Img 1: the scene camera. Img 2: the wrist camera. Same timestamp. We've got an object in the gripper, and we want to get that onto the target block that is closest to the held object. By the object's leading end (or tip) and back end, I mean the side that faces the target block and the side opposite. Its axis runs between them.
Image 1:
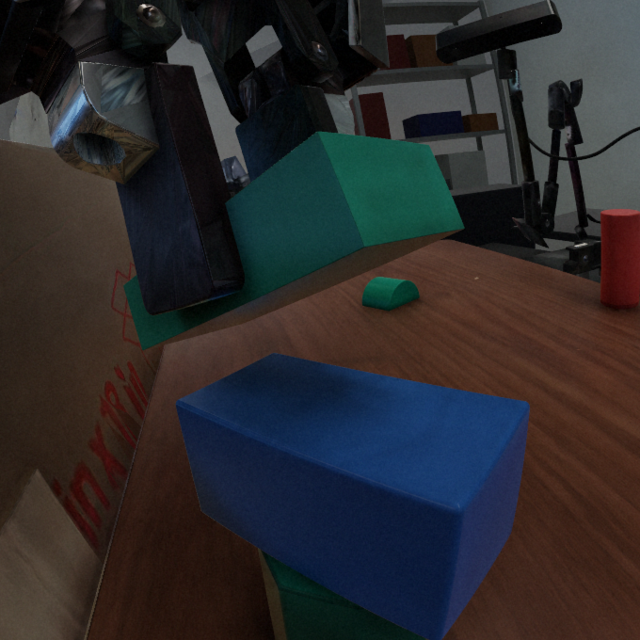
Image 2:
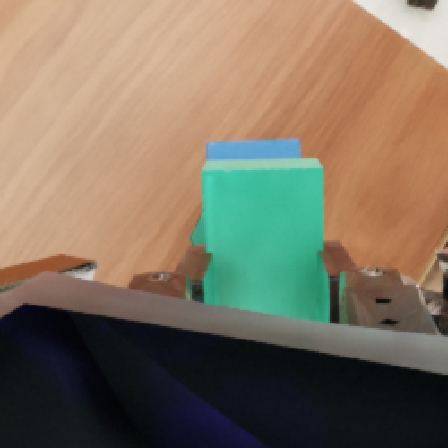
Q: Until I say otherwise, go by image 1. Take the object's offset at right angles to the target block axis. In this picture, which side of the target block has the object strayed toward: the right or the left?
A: It has strayed toward the left.

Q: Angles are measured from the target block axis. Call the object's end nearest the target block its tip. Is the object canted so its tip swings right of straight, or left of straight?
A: Right

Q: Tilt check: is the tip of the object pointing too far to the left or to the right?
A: right

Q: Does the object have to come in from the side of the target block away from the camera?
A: Yes

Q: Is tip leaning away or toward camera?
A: toward
